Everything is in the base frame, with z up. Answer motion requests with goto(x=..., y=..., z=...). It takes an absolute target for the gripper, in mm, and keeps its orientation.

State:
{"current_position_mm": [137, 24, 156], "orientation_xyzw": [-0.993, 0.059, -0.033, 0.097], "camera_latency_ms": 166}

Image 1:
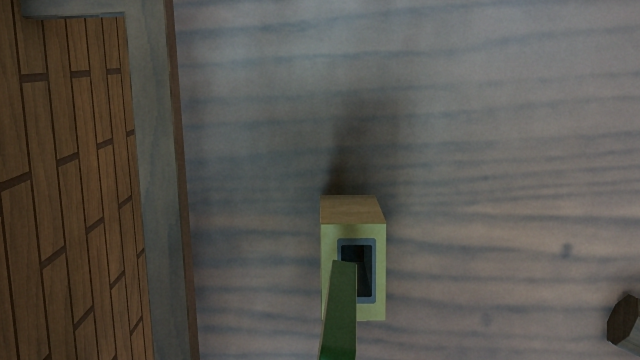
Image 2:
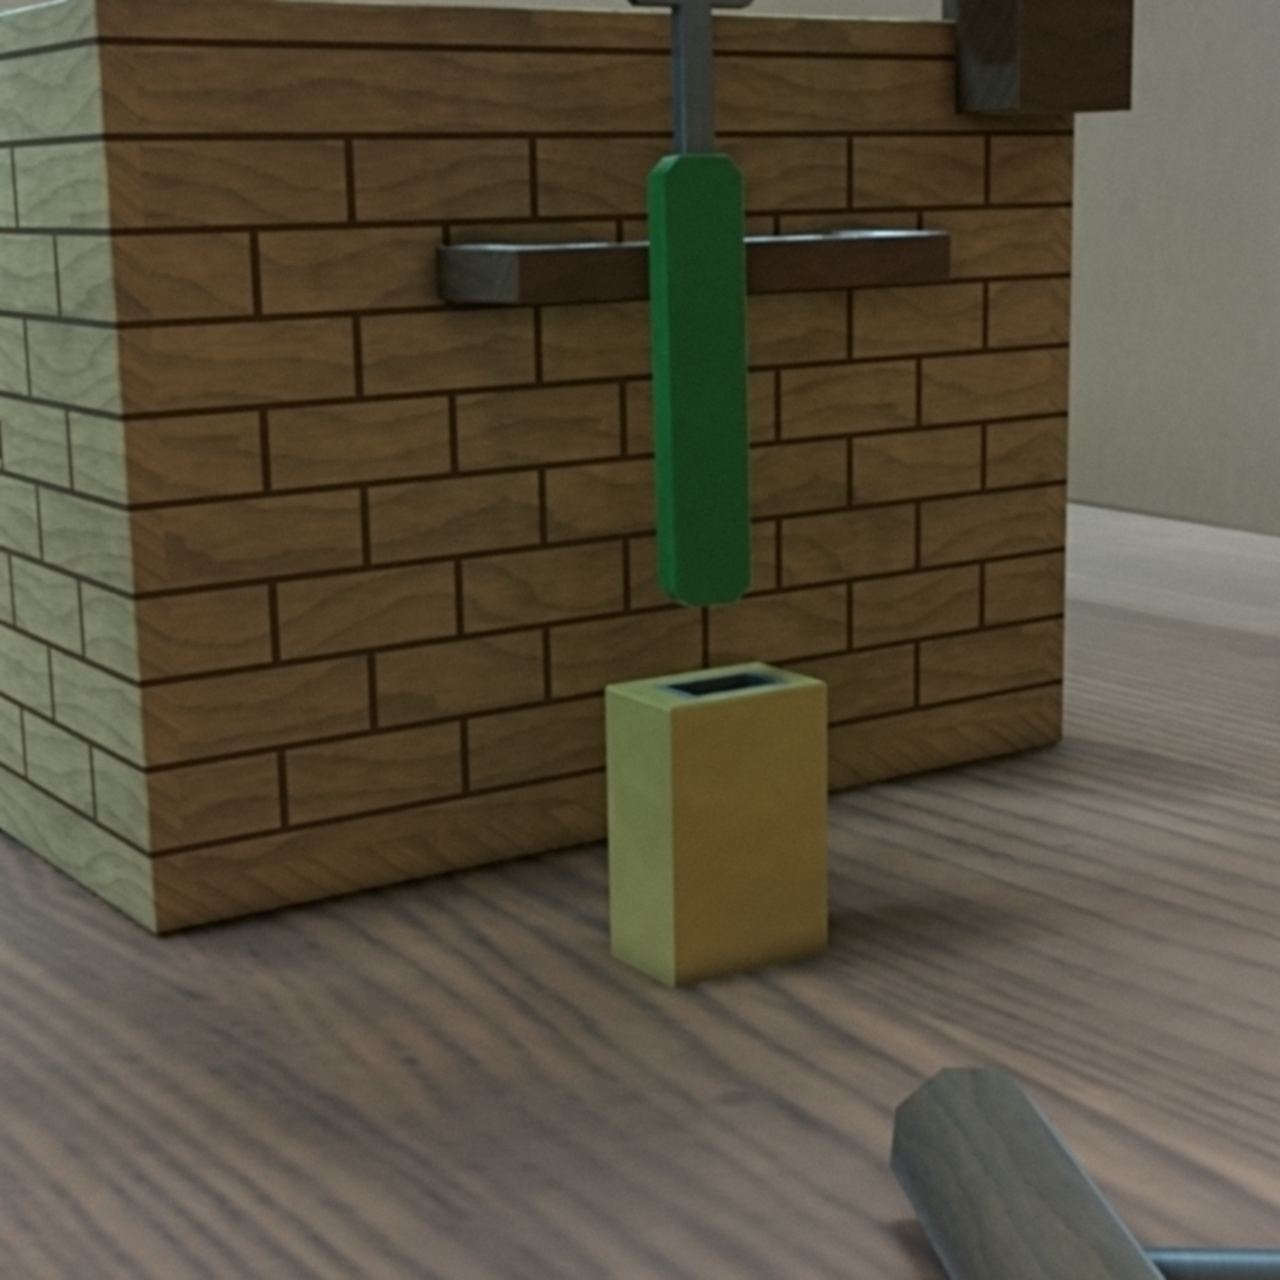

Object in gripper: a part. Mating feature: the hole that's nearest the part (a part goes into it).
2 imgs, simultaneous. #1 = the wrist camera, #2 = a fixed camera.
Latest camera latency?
166 ms
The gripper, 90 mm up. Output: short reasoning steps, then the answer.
Now at [137, 24, 156]
Move by [0, 0, 90]
x: 137 + 0 = 137
y: 24 + 0 = 24
z: 156 + 90 = 246
Final answer: goto(x=137, y=24, z=246)
